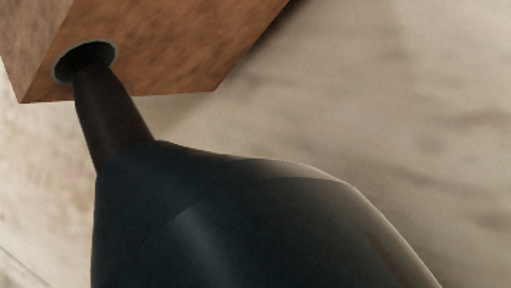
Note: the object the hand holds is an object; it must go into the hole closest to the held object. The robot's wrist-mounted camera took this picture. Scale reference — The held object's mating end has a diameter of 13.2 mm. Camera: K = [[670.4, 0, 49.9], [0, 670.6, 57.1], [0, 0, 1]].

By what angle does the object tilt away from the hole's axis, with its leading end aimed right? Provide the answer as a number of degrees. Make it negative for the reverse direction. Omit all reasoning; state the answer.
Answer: 1
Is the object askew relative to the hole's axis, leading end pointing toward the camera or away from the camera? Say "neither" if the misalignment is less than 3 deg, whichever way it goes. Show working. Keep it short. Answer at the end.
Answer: Leading end at (91, 78)
50 mm back along its center line: (177, 274)
If it were straight, that would be at (185, 278)
The difference has a component of 6.5 px toward the camera
At about 1.34 px/mm, that's 6.5 / 1.34 = 4.9 mm
Its tail end leans asin(4.9 / 50) = 6° that way, so its leading end points away from the camera
=> away
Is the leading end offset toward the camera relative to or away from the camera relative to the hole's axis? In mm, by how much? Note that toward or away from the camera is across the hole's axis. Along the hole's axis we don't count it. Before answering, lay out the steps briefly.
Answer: Leading end at (91, 78), hole at (85, 62)
Gap along the axis ≈ 0.5 mm
Pushed straight in, it lands at (90, 76)
Its miss has a component of 14.8 px away from the camera
Scale that way ≈ 2.3 px/mm
Offset = 14.8 / 2.3 = 6.4 mm
=> away, 6.4 mm
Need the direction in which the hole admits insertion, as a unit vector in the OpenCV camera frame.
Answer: [-0.33, -0.76, 0.57]
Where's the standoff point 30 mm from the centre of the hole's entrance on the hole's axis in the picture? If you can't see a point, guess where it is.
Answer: (138, 175)
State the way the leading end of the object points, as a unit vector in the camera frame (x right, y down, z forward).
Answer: [-0.28, -0.71, 0.64]
